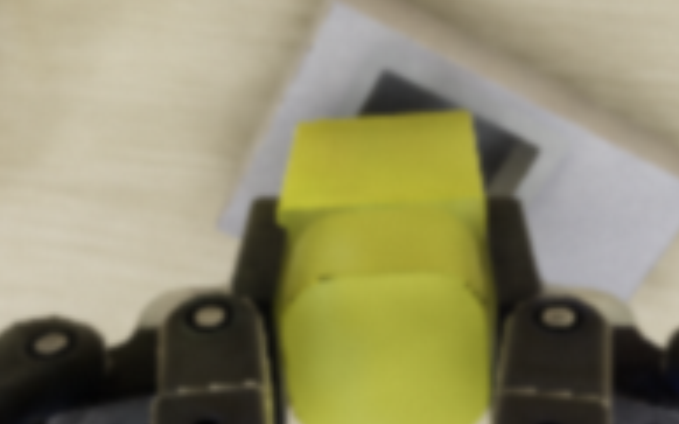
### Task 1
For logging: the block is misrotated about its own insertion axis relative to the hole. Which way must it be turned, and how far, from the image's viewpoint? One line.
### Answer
clockwise 32 degrees
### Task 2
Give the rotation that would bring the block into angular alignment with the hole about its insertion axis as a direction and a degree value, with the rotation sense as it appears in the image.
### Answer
clockwise 32 deg
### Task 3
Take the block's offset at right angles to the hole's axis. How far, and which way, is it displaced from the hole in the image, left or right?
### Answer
6 mm left
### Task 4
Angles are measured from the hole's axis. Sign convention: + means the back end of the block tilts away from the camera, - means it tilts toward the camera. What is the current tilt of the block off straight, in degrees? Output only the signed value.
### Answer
-2
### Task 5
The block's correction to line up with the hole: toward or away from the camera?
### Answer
Toward
